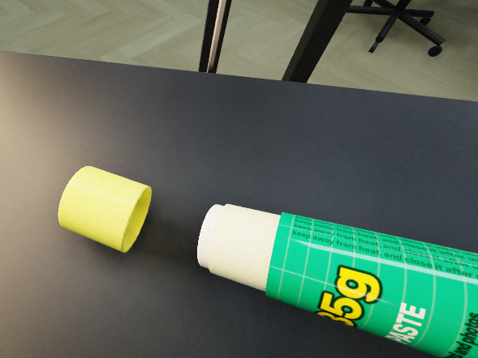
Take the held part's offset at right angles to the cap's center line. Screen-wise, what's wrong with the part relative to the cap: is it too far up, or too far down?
It's too far up on the screen.
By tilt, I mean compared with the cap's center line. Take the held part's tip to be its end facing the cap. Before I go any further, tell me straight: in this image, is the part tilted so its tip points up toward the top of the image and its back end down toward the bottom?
No
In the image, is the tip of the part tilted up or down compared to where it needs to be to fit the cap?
down
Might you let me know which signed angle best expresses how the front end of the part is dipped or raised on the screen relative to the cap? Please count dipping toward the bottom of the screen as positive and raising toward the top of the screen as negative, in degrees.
+4°
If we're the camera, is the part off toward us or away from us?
toward us
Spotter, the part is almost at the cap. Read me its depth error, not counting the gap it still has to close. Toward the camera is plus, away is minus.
+6.3 mm
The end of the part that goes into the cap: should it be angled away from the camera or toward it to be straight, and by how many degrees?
Toward the camera, 19°
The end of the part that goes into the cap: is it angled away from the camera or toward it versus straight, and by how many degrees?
Away from the camera, 19°
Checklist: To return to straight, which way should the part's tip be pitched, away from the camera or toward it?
The tip should be pitched 19° toward the camera.
